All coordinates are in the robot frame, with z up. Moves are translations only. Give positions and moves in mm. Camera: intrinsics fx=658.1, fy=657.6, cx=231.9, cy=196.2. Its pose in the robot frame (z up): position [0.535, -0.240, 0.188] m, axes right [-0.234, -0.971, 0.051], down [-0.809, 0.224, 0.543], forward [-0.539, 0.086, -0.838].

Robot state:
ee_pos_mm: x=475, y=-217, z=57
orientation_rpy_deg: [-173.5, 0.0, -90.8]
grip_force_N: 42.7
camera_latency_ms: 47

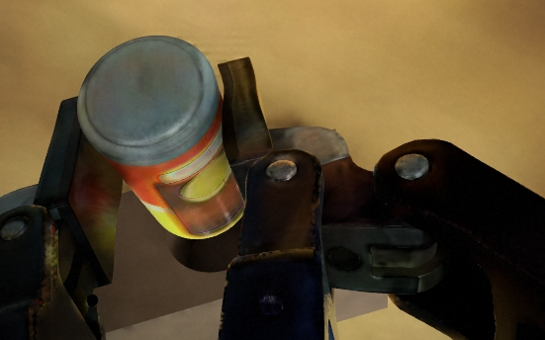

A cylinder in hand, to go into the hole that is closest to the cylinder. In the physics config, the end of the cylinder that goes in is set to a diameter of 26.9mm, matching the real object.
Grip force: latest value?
42.7 N
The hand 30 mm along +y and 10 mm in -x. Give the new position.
x=465, y=-187, z=57
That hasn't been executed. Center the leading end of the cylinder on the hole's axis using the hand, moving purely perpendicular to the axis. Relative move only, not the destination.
x=0, y=0, z=0
